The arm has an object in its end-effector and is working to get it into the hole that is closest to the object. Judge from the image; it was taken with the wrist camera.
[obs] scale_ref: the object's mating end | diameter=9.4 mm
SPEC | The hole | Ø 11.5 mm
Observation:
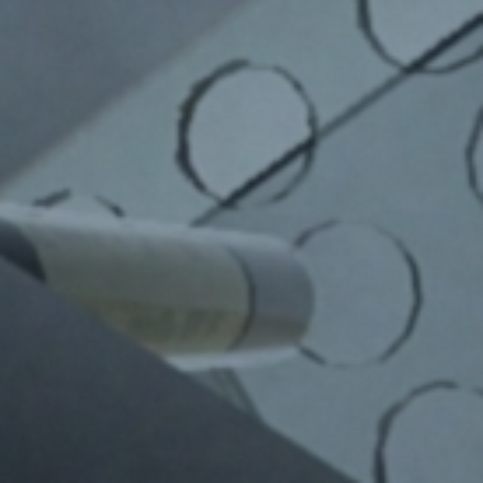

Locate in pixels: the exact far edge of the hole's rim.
[272, 293]

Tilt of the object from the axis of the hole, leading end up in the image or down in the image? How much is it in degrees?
1 degree down

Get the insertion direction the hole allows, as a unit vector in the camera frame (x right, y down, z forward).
[0.44, 0.03, 0.90]

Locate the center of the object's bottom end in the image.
[261, 300]

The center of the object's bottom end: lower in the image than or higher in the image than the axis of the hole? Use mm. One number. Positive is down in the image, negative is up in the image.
0.5

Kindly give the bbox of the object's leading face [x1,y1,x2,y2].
[203, 236, 322, 364]

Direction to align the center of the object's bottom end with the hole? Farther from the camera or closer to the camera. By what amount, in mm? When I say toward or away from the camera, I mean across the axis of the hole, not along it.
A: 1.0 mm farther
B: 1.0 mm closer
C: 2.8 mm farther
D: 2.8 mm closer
D

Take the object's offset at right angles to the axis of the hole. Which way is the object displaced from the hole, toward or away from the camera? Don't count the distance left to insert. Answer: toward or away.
away

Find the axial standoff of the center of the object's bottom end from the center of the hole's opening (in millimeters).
10.6

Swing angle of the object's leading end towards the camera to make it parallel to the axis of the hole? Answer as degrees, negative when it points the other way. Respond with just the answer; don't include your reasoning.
0

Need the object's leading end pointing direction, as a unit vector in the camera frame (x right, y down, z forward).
[0.44, 0.04, 0.90]

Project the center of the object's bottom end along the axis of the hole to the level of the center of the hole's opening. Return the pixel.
[308, 300]

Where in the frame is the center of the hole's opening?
[342, 293]
